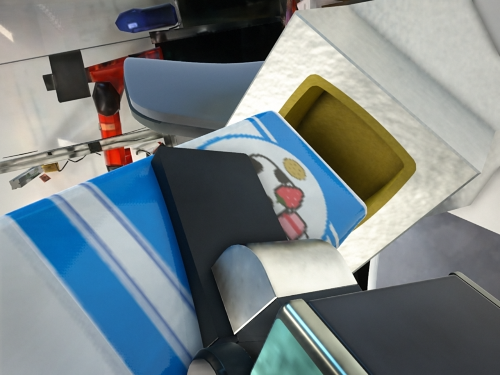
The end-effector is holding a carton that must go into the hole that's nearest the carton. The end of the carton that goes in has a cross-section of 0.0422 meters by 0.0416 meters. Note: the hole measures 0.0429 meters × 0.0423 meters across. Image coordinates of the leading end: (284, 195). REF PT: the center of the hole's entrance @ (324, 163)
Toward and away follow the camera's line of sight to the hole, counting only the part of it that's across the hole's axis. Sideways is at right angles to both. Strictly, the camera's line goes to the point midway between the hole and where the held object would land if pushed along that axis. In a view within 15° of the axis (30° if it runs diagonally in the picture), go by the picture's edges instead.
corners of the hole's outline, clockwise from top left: (314, 76), (414, 166), (333, 239), (252, 161)
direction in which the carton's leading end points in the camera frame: [0.55, -0.35, 0.76]
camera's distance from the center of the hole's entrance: 15.0 cm
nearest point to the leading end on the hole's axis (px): (287, 192)
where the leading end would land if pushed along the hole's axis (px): (320, 165)
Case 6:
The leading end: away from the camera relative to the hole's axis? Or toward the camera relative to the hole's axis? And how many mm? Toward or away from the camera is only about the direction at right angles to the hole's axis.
away, 2 mm
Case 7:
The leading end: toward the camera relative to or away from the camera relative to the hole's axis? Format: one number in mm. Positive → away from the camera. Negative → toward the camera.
2
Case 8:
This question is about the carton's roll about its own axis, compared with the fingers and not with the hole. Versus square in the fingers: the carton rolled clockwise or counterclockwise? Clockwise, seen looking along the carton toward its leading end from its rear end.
clockwise
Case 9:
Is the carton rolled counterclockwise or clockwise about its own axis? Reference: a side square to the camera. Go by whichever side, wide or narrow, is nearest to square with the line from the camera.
counterclockwise
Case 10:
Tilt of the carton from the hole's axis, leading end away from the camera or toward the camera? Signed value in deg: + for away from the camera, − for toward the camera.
0
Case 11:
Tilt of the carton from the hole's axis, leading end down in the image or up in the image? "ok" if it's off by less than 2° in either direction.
ok
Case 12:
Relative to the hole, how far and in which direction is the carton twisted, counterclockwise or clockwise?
It's twisted 2° clockwise.
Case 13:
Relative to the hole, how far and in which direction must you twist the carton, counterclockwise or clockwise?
Twist it 2° counterclockwise.
